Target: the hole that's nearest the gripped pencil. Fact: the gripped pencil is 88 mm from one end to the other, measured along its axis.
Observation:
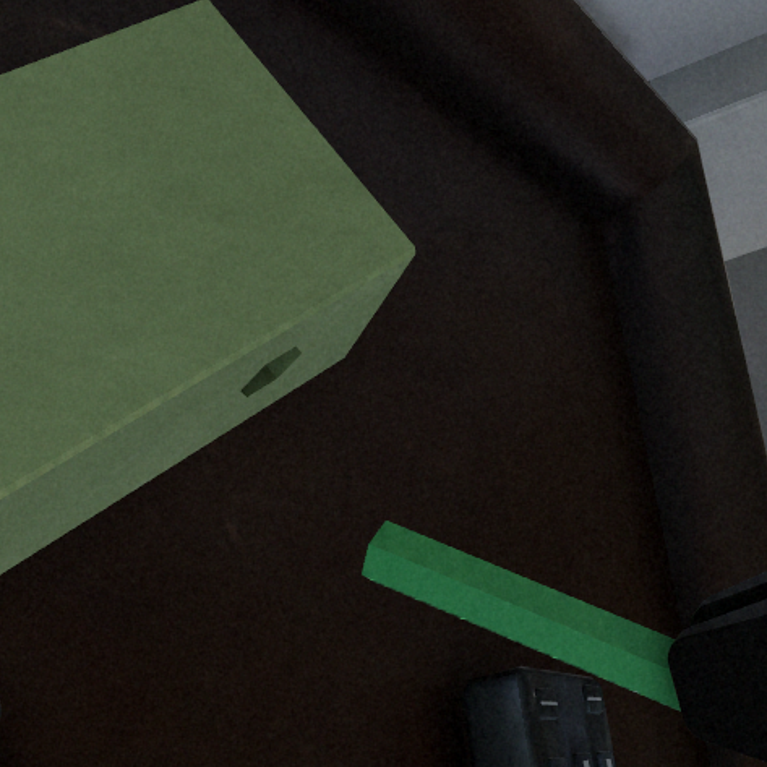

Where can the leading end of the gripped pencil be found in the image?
(377, 550)
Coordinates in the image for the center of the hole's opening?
(271, 371)
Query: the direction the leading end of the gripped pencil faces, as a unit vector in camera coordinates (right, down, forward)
[-0.91, -0.37, 0.19]
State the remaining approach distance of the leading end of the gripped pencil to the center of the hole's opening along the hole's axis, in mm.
20.8 mm
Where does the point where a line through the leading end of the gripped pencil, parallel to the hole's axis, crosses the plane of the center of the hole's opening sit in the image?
(259, 409)
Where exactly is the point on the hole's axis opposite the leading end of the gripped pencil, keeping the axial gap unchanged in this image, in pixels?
(399, 523)
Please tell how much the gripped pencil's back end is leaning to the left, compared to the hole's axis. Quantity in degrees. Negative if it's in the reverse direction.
-26
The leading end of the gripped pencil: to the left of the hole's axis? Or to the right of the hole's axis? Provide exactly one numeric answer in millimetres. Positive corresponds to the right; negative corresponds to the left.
-3.7
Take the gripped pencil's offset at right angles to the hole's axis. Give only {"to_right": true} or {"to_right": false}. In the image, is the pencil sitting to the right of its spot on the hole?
{"to_right": false}
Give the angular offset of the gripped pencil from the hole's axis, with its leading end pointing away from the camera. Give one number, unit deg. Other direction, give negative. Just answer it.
+17
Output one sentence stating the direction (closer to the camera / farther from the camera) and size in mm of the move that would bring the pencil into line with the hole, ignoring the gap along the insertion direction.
Move it 11.5 mm closer to the camera.
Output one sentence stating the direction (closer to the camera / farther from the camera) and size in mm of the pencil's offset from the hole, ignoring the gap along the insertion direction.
The pencil is 11.5 mm farther from the camera.
